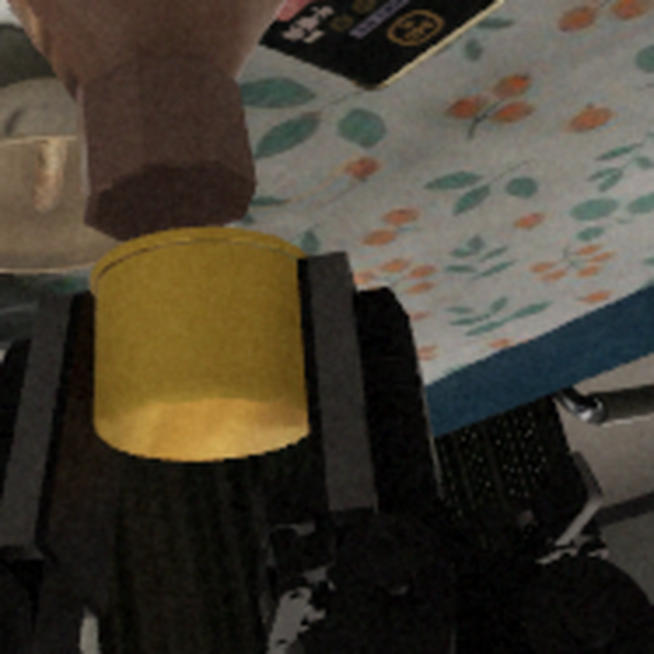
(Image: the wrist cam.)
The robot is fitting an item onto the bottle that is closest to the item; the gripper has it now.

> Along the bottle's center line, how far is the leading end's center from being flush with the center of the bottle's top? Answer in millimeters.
10.4 mm
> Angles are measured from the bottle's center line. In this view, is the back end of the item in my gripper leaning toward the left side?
Yes
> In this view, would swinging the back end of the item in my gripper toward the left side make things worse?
Yes
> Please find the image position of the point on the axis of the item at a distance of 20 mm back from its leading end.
x=207, y=414
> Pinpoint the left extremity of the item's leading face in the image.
x=91, y=282
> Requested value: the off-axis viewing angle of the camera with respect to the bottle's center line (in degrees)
62.2°
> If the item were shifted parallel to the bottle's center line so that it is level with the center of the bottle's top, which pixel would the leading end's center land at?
x=192, y=213
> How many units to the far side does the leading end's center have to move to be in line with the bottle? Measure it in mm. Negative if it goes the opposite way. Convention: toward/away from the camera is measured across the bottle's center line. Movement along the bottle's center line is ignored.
-3.6
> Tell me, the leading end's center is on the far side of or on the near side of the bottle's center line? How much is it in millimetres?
far side, 3.6 mm
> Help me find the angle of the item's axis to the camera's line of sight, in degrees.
65.9°
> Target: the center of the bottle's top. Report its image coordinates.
x=171, y=205
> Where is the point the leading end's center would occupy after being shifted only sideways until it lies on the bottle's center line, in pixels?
x=179, y=269
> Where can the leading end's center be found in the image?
x=201, y=276
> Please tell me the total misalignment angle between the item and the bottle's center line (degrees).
5.6°
